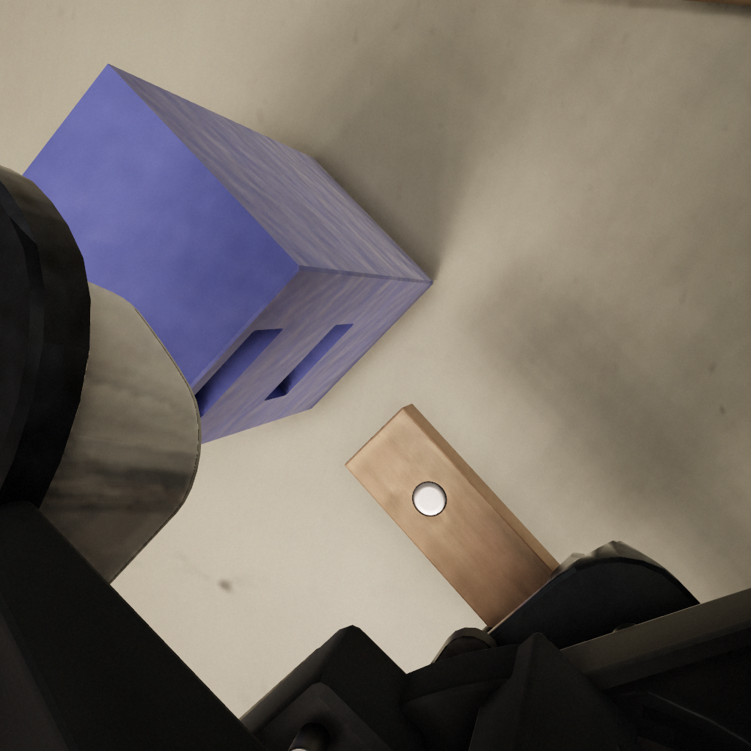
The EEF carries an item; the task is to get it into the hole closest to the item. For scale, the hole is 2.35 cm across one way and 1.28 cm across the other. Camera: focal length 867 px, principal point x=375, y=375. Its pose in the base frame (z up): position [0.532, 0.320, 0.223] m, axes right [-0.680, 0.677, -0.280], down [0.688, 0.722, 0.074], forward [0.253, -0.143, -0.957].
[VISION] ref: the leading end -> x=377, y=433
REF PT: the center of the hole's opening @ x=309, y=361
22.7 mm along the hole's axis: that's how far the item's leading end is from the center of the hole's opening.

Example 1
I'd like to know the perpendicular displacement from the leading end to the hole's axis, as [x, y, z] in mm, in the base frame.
[2.8, 0.0, -8.0]
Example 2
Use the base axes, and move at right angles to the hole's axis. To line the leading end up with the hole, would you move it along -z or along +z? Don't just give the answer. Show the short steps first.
Move right ≈ -0.2 mm, along [-0.95, 0.00, -0.30]
Move farther from the camera ≈ 8.5 mm, along [0.30, 0.00, -0.95]
z: -0.2 × -0.3 + 8.5 × -0.95 = -8.0 mm
Answer: -z
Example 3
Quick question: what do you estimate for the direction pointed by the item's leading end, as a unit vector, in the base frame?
[0.00, -1.00, -0.01]
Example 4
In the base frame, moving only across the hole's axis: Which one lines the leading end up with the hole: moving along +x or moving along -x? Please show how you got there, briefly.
Move right ≈ -0.2 mm, along [-0.95, 0.00, -0.30]
Move farther from the camera ≈ 8.5 mm, along [0.30, 0.00, -0.95]
x: -0.2 × -0.95 + 8.5 × 0.3 = 2.7 mm
Answer: +x
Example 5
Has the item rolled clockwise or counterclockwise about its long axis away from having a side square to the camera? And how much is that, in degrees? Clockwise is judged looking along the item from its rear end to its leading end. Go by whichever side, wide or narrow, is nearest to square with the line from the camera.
19 degrees counterclockwise
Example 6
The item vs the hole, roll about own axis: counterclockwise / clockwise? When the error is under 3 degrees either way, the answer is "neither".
neither
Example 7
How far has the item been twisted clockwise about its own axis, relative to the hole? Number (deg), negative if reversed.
-1
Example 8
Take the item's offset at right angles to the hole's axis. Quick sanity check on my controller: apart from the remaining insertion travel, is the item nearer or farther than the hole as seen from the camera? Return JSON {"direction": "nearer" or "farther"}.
{"direction": "nearer"}
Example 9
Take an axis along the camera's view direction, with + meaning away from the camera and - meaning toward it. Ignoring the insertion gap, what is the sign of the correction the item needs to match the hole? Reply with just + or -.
+
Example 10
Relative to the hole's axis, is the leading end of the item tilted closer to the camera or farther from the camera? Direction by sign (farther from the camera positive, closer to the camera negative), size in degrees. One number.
0
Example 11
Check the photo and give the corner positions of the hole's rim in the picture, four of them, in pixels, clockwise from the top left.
x=335, y=324, x=354, y=323, x=285, y=395, x=263, y=401
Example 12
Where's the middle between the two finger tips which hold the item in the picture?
x=556, y=625
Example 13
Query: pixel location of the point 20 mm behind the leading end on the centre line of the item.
x=444, y=506
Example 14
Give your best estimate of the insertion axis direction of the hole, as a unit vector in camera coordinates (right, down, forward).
[-0.68, -0.72, 0.14]
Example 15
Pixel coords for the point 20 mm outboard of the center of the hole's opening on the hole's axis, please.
x=371, y=428
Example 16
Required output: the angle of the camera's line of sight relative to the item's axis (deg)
84
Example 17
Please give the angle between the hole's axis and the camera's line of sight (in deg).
78
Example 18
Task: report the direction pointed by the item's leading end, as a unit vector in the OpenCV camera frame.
[-0.67, -0.73, 0.15]
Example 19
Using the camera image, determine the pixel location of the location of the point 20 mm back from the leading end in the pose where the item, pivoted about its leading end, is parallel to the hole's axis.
x=444, y=505
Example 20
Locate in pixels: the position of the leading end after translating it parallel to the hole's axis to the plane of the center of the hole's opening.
x=304, y=354
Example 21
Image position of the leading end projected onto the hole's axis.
x=379, y=437
